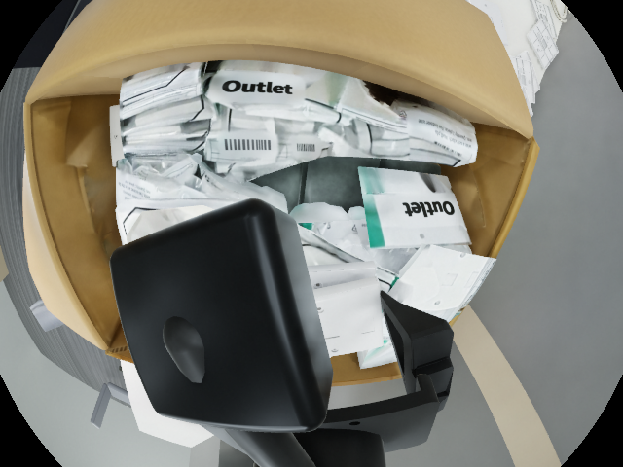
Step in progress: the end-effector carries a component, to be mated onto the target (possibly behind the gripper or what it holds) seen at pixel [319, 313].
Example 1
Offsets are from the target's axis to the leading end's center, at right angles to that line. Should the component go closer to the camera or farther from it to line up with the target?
Closer

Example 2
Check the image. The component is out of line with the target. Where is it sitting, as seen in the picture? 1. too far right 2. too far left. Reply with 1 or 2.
1

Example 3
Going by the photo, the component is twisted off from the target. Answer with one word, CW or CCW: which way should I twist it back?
CW

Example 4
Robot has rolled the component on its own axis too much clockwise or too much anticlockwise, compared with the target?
anticlockwise

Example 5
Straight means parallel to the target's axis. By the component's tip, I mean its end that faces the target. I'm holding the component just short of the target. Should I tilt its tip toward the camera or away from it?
Away from the camera.

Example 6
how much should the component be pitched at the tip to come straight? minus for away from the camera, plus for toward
-2.7°

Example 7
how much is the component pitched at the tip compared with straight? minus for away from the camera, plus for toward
+2.7°

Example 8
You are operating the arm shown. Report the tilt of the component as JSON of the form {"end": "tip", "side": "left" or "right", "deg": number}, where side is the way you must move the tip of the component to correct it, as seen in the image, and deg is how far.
{"end": "tip", "side": "left", "deg": 4.6}

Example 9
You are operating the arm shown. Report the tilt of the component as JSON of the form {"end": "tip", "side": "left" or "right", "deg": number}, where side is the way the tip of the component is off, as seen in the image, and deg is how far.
{"end": "tip", "side": "right", "deg": 4.6}
